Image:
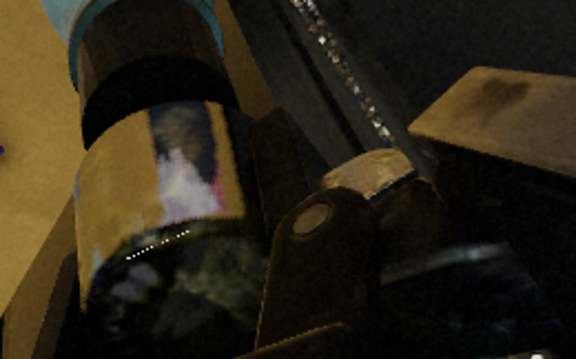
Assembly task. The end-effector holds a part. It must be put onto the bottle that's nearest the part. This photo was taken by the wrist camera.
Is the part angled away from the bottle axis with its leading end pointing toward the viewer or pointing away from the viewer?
toward

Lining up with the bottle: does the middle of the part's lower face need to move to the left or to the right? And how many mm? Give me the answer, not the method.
left, 1 mm

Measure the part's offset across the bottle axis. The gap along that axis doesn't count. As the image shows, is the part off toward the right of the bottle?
Yes

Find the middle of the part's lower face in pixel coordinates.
[178, 187]

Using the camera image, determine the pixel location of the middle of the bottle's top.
[161, 128]

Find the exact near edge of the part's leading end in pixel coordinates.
[159, 102]

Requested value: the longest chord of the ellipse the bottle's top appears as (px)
162 px

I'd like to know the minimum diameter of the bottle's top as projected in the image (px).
134 px

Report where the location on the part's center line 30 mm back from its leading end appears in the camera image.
[206, 316]

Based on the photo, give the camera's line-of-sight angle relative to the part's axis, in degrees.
43.2 degrees

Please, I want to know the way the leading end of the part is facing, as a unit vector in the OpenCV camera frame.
[-0.12, -0.73, 0.67]

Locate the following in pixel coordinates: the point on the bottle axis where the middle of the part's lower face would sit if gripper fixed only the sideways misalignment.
[175, 190]

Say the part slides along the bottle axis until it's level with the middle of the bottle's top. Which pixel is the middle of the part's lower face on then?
[164, 124]

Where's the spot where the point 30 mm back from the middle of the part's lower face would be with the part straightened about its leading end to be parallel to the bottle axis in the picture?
[206, 308]
